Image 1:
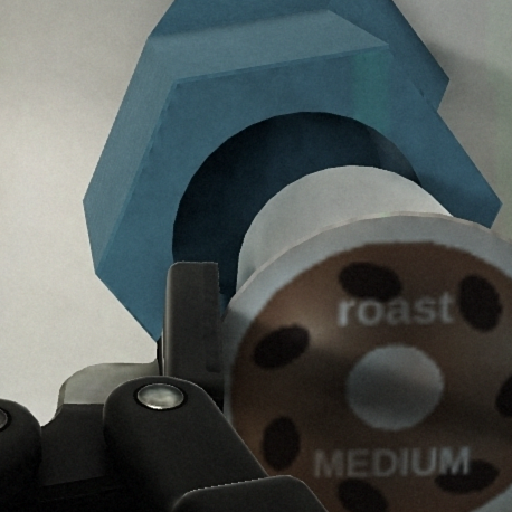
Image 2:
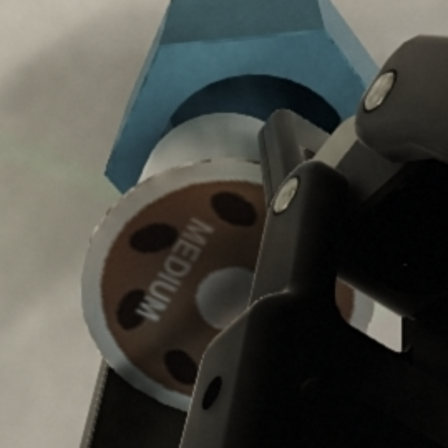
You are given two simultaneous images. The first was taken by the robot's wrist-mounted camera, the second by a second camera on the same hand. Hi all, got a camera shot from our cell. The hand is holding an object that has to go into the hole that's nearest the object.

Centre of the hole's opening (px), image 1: (301, 239)
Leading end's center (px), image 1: (346, 267)
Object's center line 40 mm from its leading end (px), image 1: (388, 379)
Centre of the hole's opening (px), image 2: (255, 163)
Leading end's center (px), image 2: (224, 186)
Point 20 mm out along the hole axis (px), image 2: (256, 212)
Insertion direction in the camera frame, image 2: [0.05, -0.41, 0.91]
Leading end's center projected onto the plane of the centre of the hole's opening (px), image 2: (225, 177)
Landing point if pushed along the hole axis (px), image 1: (340, 259)
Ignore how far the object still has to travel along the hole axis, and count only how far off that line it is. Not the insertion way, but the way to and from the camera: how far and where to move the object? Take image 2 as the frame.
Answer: 4.1 mm closer to the camera
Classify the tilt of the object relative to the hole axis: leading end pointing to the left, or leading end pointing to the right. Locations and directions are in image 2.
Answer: Left
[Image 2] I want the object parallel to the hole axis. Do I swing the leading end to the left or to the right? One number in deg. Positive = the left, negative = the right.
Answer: -2
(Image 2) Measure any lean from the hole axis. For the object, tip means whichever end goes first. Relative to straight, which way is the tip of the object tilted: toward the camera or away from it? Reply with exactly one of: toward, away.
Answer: away
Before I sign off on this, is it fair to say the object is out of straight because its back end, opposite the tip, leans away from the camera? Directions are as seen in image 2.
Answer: No
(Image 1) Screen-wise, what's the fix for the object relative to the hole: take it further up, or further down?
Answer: Take it further up on the screen.
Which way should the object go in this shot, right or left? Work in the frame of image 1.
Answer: It should go left.
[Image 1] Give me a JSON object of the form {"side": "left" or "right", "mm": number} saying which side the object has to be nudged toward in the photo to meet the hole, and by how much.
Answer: {"side": "left", "mm": 7.0}
